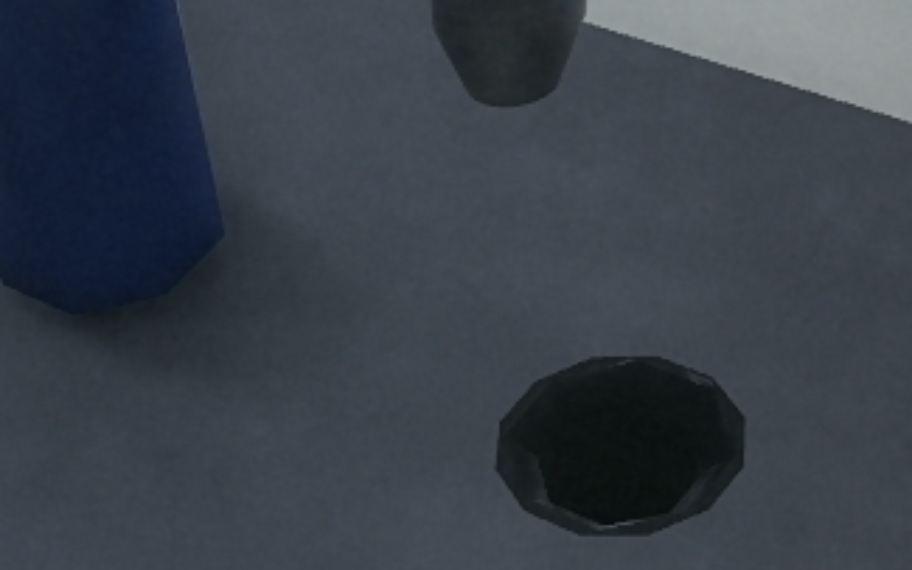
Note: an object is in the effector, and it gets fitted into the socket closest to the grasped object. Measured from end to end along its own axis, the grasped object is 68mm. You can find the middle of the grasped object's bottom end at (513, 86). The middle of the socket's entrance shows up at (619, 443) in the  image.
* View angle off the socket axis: 44 degrees
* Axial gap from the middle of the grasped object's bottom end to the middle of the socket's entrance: 23.1 mm
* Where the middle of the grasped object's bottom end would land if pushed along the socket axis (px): (531, 400)

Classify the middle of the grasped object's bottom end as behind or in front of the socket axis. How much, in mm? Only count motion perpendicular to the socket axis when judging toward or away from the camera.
Behind, 4.2 mm

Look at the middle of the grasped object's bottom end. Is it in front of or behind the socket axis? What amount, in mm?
Behind, 4.2 mm

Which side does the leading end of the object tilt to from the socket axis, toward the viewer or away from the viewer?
Toward

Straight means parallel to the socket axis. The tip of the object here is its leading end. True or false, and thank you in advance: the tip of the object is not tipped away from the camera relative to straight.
True

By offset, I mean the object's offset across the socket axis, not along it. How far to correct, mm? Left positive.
-5.4 mm

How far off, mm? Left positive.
5.4 mm
